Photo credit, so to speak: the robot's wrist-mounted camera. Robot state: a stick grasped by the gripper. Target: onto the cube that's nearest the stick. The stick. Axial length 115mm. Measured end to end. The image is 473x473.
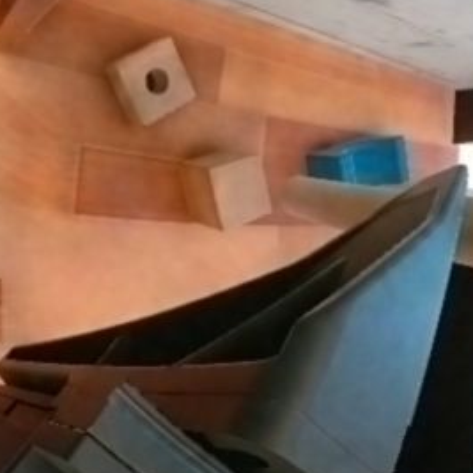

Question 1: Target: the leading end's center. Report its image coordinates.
(297, 195)
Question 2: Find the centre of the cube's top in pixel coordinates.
(242, 191)
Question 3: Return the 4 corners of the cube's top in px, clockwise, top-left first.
(208, 168), (260, 152), (272, 212), (223, 232)
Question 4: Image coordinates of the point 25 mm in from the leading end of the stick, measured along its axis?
(326, 200)
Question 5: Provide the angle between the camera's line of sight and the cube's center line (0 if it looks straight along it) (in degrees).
35 deg
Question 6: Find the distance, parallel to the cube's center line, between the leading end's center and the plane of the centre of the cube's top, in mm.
37.5 mm
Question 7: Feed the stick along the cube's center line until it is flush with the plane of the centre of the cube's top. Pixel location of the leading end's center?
(242, 186)
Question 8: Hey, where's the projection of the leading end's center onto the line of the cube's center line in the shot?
(296, 202)
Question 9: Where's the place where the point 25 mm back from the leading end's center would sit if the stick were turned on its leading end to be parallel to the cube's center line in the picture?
(344, 202)
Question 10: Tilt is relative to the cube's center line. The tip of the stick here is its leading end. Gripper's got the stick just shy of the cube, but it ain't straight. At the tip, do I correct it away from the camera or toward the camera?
Toward
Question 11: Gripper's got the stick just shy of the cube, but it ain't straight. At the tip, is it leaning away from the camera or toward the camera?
Away
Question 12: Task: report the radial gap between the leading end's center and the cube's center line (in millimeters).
2.6 mm
